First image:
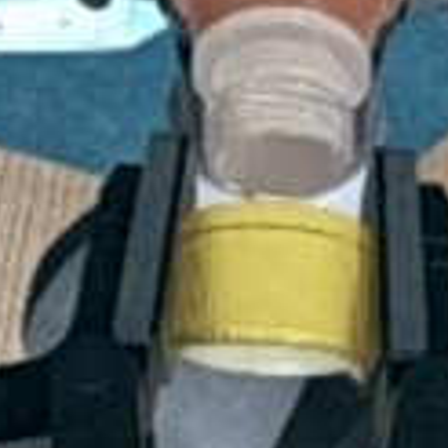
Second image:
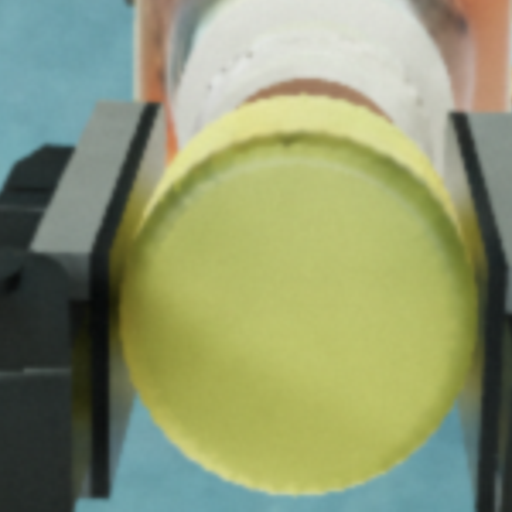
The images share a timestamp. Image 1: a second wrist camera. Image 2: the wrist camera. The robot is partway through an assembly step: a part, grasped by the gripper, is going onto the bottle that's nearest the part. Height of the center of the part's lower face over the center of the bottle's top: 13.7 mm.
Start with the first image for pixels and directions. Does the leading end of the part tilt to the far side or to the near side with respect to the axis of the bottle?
near side

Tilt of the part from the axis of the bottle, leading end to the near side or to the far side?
near side

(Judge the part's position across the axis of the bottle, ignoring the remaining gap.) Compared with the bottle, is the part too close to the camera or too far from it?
Too close

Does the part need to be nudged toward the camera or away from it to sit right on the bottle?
Away from it

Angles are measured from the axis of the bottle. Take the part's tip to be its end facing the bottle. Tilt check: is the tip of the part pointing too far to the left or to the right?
right

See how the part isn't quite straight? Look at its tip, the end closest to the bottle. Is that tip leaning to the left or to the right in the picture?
Right

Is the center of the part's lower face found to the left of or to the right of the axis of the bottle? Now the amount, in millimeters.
right, 0.1 mm
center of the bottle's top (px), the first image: [277, 167]
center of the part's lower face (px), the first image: [276, 232]
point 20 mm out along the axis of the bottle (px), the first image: [274, 273]
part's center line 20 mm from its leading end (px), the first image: [268, 352]
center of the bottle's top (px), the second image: [308, 176]
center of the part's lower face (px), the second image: [301, 250]
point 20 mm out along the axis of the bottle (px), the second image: [300, 251]
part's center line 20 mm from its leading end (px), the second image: [298, 315]
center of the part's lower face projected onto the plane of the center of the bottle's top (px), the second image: [307, 199]
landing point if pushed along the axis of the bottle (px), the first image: [278, 160]

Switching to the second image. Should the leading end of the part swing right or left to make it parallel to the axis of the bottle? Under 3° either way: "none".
none
